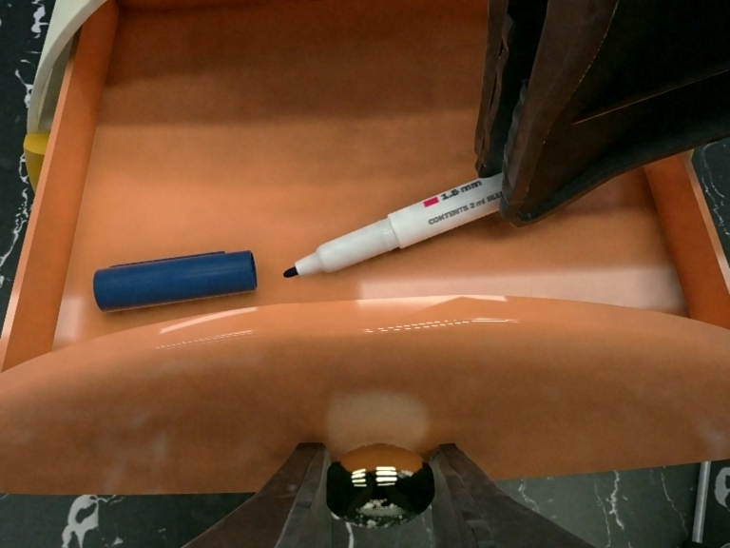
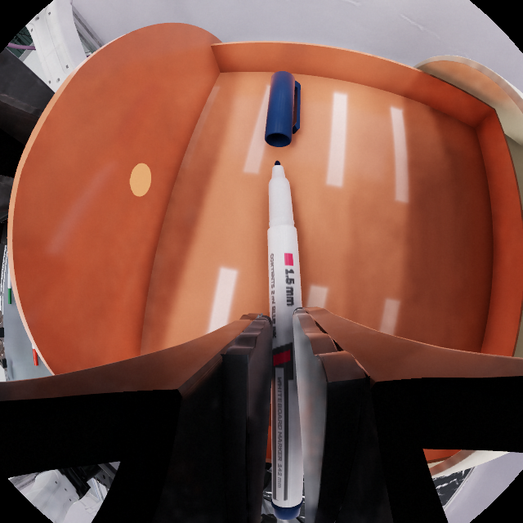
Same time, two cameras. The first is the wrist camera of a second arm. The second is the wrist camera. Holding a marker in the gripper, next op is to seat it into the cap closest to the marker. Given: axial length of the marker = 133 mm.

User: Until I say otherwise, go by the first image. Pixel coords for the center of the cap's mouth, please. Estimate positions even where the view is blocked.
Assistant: [253, 270]

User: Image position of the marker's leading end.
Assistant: [283, 275]

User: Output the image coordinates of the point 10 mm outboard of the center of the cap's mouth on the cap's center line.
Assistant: [291, 265]

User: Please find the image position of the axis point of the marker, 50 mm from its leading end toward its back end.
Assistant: [454, 207]

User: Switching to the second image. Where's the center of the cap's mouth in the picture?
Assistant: [277, 140]

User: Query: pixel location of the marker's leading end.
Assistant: [277, 160]

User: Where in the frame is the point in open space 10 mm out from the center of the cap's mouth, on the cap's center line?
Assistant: [276, 160]

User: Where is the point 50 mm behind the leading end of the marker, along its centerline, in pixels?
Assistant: [284, 281]

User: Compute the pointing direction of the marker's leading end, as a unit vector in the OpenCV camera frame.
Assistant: [-0.01, -0.94, 0.34]

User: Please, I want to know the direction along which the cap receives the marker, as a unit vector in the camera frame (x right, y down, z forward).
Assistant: [0.10, -0.99, 0.09]

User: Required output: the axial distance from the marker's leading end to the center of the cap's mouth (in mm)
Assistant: 7 mm

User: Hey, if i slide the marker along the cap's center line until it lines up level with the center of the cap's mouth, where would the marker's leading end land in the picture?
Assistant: [278, 146]

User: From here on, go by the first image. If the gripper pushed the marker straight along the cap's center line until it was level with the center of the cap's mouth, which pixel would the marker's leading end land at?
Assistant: [256, 279]

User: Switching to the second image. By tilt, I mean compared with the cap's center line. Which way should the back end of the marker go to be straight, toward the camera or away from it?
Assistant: Away from the camera, by 14°.

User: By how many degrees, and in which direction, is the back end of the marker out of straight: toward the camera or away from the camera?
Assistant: 14°, toward the camera

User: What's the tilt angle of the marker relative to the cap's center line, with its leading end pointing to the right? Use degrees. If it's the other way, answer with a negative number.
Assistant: -7

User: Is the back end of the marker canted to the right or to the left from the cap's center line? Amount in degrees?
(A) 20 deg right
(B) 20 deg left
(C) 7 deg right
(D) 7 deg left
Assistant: C

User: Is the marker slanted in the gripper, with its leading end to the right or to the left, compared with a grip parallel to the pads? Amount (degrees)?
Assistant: 0 deg

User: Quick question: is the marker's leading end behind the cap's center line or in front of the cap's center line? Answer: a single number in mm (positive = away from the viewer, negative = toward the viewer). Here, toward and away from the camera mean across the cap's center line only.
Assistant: 5

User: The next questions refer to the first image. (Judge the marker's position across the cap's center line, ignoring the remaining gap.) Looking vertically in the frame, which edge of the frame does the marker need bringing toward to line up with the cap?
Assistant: The top edge
